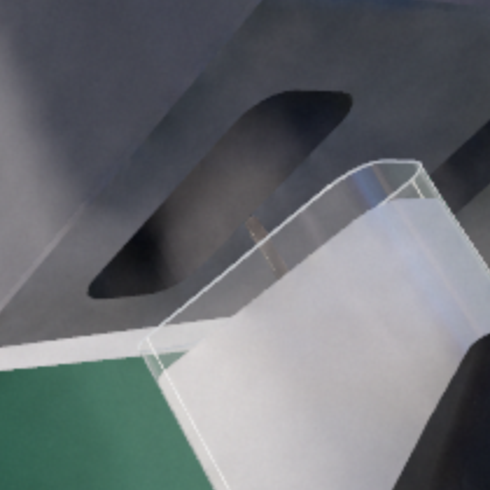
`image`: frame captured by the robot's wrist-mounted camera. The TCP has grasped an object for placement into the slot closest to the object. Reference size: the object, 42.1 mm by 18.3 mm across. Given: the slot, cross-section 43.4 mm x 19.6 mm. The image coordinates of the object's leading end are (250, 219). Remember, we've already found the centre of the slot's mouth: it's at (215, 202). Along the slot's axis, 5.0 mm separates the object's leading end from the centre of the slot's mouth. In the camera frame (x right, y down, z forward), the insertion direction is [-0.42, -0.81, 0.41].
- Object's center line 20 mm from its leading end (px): (330, 355)
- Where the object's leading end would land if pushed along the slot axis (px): (231, 188)

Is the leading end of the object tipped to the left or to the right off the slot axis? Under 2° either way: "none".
none

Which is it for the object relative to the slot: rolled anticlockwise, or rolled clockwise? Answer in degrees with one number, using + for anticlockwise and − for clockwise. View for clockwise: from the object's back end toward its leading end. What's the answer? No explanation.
-7

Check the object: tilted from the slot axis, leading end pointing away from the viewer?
No

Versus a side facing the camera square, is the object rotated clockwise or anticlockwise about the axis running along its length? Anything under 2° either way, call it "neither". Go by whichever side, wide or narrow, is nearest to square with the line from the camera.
Anticlockwise
